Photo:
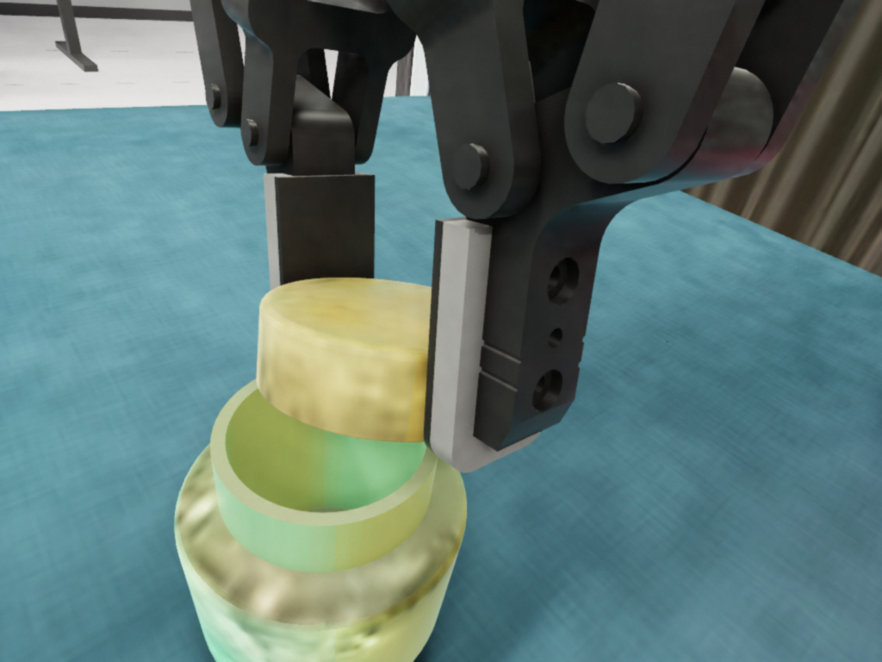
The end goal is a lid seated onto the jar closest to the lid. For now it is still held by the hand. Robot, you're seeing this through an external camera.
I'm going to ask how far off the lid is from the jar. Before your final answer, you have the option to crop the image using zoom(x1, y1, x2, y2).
zoom(140, 162, 640, 662)
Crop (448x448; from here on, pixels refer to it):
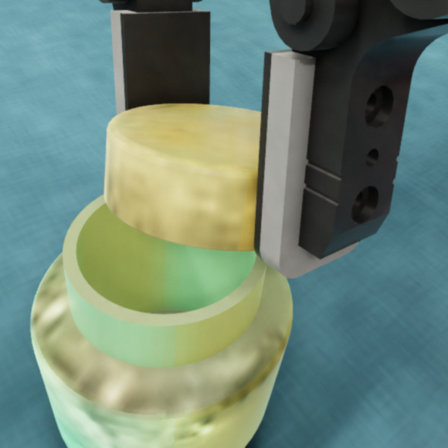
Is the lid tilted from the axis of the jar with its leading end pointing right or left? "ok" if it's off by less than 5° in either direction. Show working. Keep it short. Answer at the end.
Leading end at [218, 196]
10 mm back along its center line: [224, 153]
If it were straight, that would be at [222, 159]
The difference has a component of 1.9 px right
At about 4.85 px/mm, that's 1.9 / 4.85 = 0.4 mm
Its back end leans asin(0.4 / 10) = 2° that way, so its leading end points left
Answer: ok
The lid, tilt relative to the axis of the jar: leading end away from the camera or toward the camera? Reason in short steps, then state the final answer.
If it were straight, the lid would be seen about 50° from end-on
It's seen about 67° from end-on
Its back end leans 67 - 50 = 17° away from the camera, so its leading end points toward the camera
Answer: toward
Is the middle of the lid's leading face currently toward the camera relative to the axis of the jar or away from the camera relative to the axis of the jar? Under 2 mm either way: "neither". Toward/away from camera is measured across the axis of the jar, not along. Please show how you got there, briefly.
Leading end at [218, 196], jar at [169, 240]
Gap along the axis ≈ 7.2 mm
Pushed straight on, it lands at [216, 221]
Its miss has a component of 20.3 px away from the camera
Scale that way ≈ 3.27 px/mm
Offset = 20.3 / 3.27 = 6.2 mm
Answer: away
